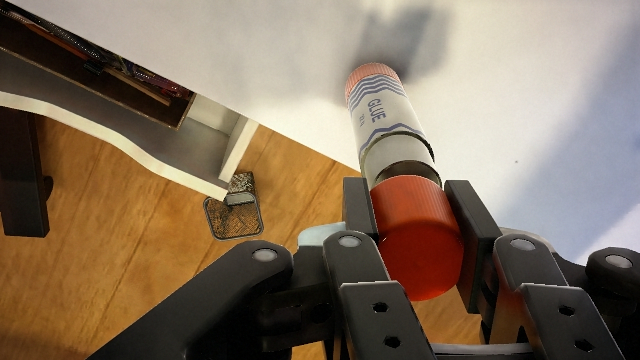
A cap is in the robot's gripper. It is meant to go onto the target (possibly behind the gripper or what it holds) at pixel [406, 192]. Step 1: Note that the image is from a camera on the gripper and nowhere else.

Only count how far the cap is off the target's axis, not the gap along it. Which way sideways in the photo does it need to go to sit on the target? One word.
right
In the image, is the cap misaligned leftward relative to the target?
Yes
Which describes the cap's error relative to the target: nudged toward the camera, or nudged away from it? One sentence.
It's nudged toward the camera.
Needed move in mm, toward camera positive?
-3 mm
